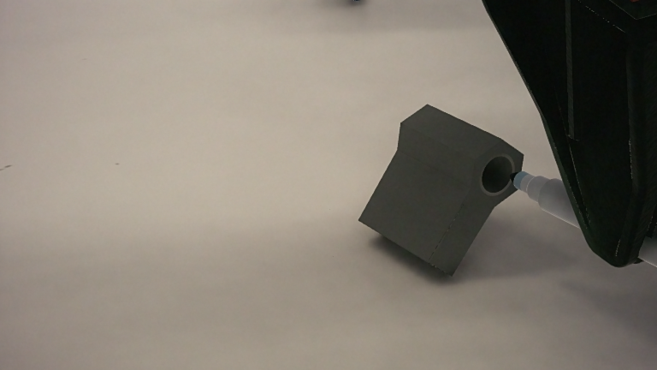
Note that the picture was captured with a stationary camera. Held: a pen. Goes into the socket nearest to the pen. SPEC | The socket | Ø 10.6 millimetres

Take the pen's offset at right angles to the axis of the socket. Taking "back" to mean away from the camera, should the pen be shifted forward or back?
back

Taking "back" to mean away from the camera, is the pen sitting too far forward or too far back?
too far forward

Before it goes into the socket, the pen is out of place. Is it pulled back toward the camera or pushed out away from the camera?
Pulled back

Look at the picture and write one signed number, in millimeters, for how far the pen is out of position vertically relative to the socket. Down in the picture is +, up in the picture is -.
-1.5 mm

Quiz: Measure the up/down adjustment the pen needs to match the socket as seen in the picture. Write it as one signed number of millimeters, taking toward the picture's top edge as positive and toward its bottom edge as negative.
-1.5 mm

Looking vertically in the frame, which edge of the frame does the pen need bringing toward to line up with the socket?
The bottom edge
